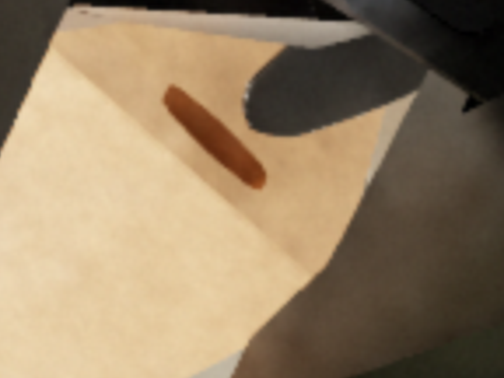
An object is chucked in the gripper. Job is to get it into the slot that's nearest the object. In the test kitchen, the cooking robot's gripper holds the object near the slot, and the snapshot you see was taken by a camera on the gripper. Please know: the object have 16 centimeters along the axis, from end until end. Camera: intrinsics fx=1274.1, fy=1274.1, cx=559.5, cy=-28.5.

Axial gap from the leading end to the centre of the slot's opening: 5 mm
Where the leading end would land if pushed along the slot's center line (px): (218, 141)
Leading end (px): (251, 120)
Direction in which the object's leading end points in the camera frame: [-0.82, 0.48, 0.32]
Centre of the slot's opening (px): (216, 138)
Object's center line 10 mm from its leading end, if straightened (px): (320, 77)
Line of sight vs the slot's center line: 52°
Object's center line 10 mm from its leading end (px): (323, 78)
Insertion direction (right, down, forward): [-0.80, 0.49, 0.36]
